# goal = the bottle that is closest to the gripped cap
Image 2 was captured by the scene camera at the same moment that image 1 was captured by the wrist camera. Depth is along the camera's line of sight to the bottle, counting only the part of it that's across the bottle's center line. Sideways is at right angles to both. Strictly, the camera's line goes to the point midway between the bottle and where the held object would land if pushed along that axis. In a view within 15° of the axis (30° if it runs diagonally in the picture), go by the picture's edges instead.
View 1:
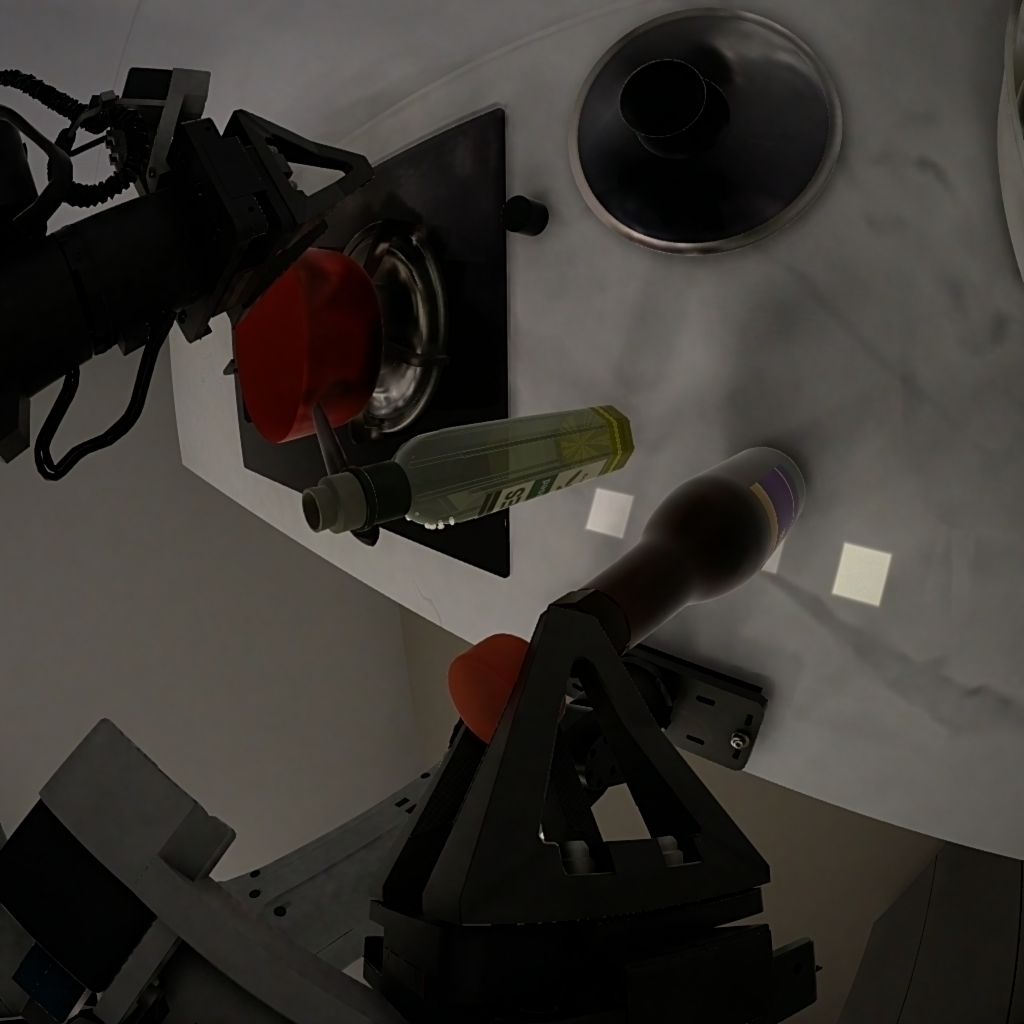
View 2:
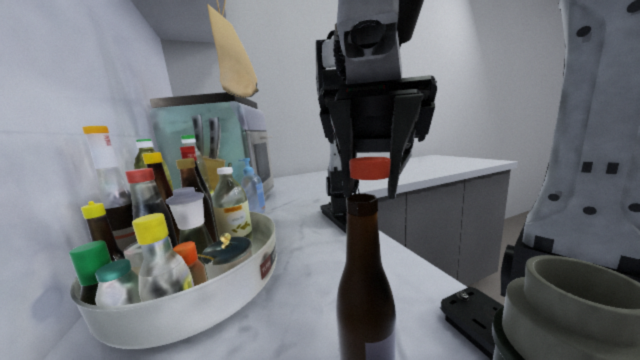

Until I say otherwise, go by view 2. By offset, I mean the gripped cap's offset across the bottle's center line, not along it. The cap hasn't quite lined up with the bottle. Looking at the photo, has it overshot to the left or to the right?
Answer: It has overshot to the right.
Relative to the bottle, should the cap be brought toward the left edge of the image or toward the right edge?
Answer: It should be brought toward the left edge.
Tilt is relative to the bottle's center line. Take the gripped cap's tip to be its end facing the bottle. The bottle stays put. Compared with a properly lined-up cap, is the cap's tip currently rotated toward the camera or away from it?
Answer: The tip is rotated 2° toward the camera.
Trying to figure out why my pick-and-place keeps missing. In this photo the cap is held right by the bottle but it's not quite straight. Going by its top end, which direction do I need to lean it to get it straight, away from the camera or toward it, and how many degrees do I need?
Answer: Toward the camera, 2°
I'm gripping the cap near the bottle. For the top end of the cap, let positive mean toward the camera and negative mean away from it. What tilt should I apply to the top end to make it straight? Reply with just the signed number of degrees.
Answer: 2
